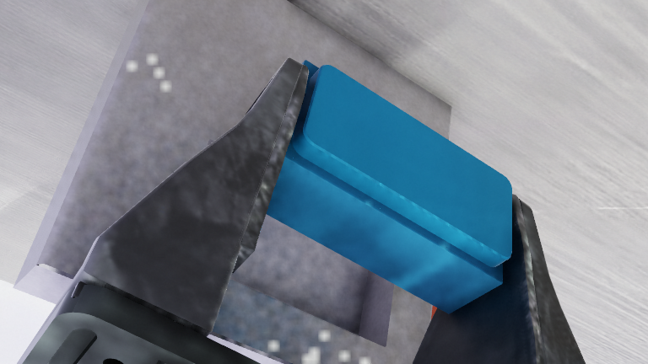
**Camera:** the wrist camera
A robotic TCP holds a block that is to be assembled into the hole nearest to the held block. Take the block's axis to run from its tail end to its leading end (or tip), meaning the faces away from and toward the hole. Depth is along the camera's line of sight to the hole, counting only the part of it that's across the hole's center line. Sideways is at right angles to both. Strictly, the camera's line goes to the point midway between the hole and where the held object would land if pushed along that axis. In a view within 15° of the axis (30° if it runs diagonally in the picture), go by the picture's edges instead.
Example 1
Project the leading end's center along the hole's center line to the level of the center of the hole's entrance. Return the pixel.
x=304, y=240
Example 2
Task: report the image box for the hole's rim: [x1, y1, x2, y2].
[172, 138, 400, 347]
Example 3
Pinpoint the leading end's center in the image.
x=358, y=210
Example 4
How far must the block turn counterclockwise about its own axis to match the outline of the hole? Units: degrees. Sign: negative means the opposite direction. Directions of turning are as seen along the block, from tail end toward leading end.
6
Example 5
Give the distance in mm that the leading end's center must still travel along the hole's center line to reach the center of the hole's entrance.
24.9 mm
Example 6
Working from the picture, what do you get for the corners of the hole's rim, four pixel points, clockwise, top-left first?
x=209, y=138, x=400, y=238, x=386, y=347, x=172, y=253
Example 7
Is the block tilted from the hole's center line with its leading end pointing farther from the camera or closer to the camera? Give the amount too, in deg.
4° closer
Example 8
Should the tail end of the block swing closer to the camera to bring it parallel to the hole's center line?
Yes
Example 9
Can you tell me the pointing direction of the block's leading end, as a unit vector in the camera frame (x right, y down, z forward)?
[-0.54, 0.50, 0.68]
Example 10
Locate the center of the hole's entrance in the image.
x=299, y=245
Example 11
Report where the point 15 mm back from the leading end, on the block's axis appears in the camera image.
x=394, y=180
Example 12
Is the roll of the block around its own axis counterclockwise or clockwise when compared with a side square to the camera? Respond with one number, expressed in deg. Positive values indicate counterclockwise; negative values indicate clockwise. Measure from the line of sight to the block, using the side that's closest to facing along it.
29
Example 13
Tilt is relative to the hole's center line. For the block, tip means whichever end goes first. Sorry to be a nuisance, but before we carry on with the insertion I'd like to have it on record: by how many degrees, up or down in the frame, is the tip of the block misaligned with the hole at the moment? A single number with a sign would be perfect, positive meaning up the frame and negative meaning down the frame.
-8°
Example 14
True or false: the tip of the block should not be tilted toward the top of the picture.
False
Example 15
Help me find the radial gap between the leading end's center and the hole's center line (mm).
2.4
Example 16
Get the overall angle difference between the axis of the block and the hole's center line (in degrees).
9
